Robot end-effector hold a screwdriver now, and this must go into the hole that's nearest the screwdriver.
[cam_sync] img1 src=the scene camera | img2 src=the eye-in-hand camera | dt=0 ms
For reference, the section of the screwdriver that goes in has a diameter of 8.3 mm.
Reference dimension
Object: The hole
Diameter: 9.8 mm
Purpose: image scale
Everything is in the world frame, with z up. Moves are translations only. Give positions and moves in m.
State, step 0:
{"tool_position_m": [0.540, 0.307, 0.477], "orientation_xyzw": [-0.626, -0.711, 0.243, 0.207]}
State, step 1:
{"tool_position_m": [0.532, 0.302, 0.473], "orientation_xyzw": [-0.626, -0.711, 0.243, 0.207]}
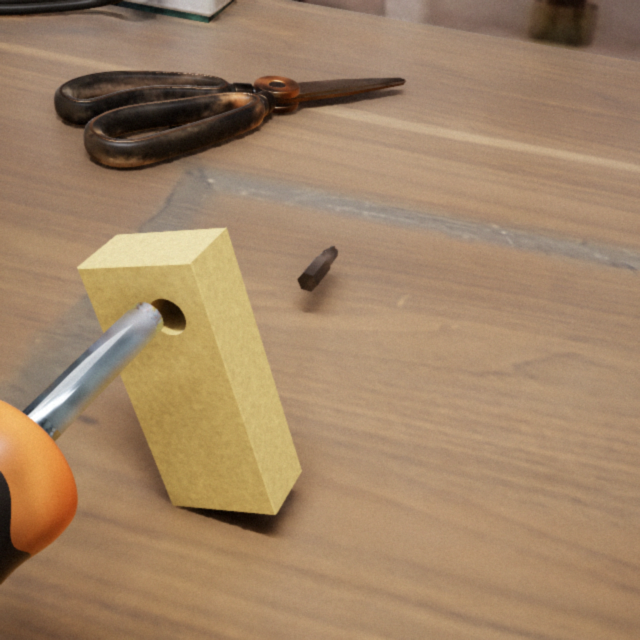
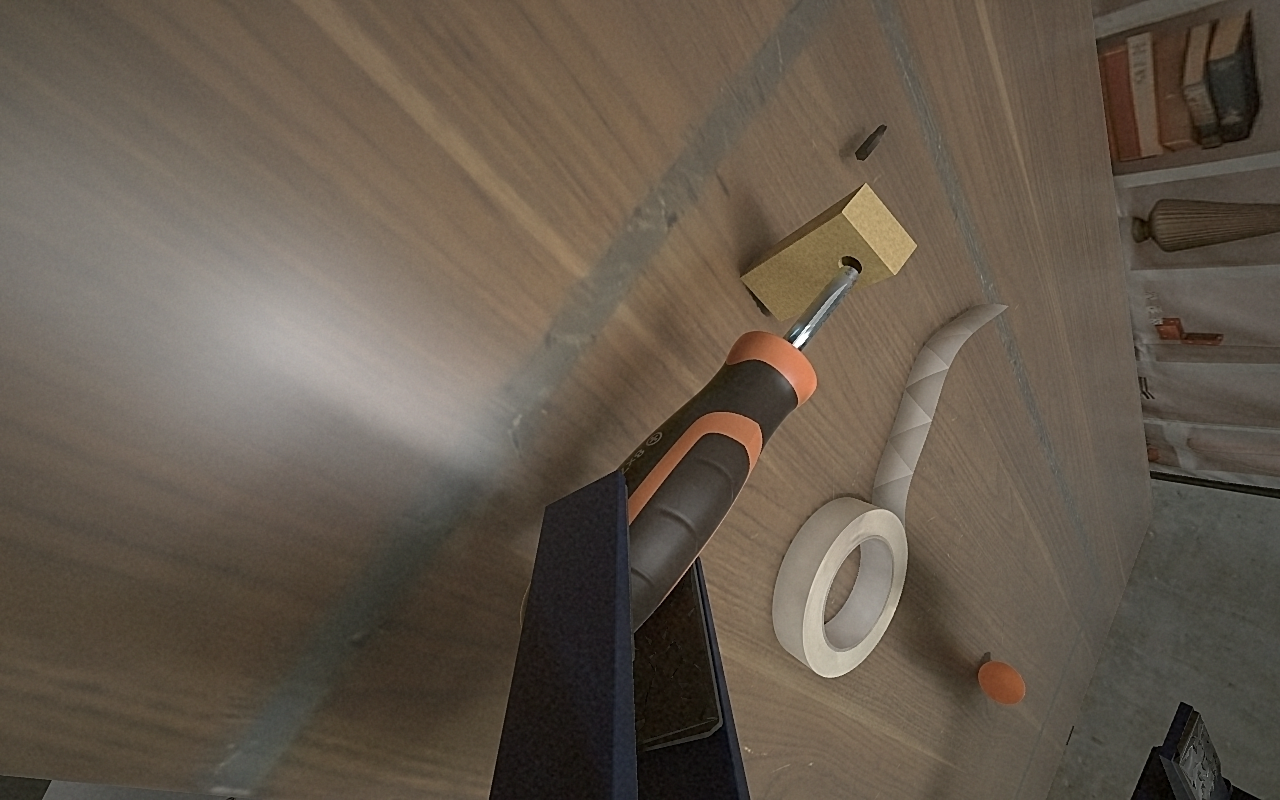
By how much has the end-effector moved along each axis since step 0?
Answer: [-0.008, -0.005, -0.004]
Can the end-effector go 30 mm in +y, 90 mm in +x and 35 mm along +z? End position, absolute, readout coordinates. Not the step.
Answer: [0.622, 0.332, 0.508]
